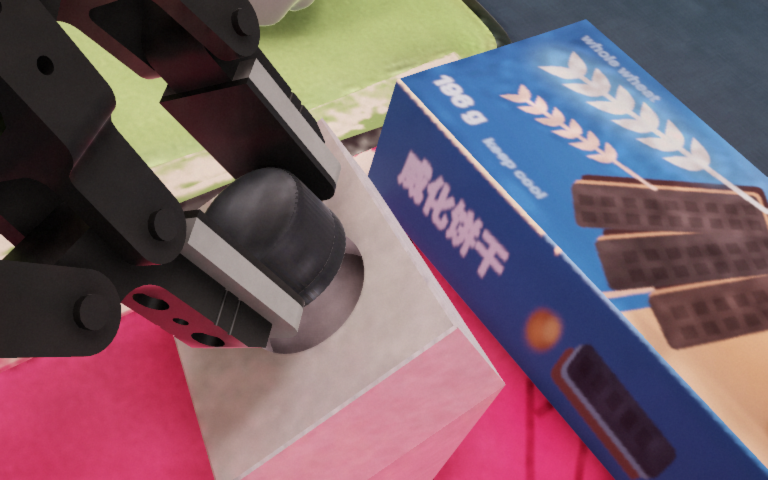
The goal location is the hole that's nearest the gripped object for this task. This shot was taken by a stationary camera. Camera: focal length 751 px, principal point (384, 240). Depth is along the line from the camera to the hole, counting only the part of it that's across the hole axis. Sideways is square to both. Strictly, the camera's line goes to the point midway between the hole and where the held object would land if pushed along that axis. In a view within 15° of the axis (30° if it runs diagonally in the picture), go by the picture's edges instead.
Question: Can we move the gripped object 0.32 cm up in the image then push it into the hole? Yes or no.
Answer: No. That move goes the wrong way. Swing the gripped object's rear end 3 degrees towards the camera, pivoting on its leading end. Shift the gripped object 0.32 cm down in the image. Then guide it straight in.

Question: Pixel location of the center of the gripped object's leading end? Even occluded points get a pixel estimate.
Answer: (293, 262)

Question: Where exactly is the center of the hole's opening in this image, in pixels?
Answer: (301, 289)

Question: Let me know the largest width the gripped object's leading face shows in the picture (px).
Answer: 126 px

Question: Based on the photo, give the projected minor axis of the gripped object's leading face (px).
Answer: 84 px

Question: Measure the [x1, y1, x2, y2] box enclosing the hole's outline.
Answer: [243, 230, 364, 353]

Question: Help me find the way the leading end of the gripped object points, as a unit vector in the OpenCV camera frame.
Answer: [0.48, 0.51, 0.71]

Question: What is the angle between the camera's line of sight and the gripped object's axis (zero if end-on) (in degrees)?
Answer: 48 degrees

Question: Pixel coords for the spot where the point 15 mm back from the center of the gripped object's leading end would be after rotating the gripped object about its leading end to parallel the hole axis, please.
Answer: (255, 226)

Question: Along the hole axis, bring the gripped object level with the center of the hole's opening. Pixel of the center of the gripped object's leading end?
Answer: (311, 279)
